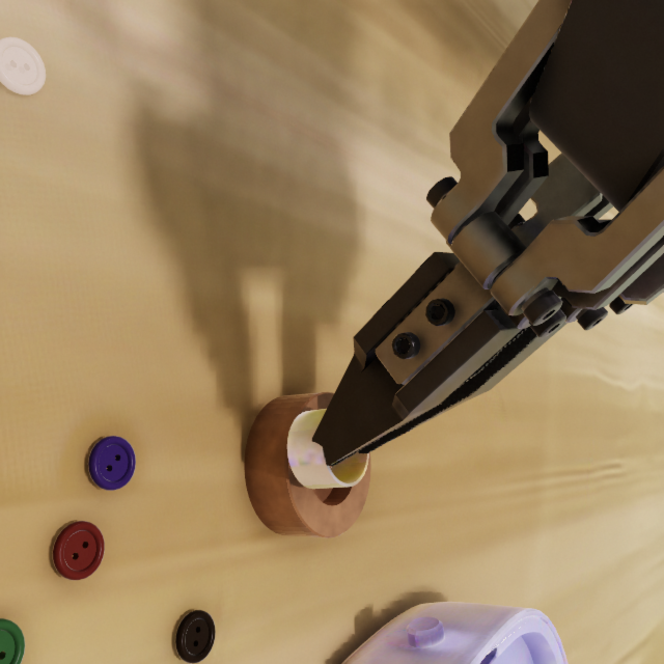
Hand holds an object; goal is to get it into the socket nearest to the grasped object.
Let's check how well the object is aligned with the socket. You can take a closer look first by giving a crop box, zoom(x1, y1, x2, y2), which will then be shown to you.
zoom(160, 310, 380, 530)
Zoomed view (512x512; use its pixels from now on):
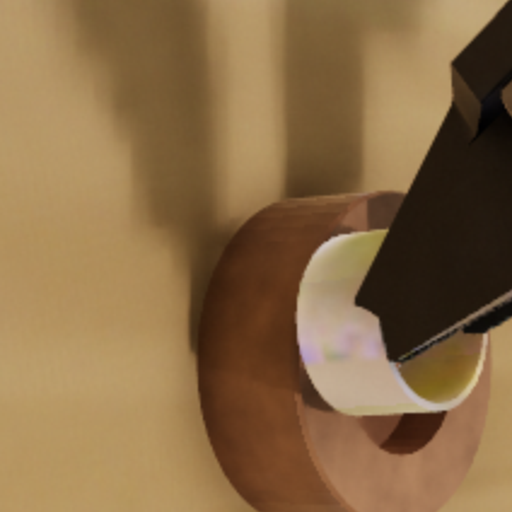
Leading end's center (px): (354, 324)
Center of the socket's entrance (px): (402, 357)
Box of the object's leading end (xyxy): [296, 235, 408, 415]
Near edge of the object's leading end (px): (296, 325)
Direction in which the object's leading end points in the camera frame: [-0.80, 0.17, 0.58]
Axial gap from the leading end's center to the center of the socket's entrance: 0.34 cm
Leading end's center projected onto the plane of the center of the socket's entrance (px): (330, 325)
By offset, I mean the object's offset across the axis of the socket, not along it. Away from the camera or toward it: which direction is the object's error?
Toward the camera.
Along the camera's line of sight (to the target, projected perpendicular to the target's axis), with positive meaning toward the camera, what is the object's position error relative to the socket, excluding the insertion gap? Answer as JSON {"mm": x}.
{"mm": 13.5}
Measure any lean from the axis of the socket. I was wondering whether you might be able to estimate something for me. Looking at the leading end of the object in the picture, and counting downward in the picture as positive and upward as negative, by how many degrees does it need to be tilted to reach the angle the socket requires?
-3°
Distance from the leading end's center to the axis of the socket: 1.40 cm
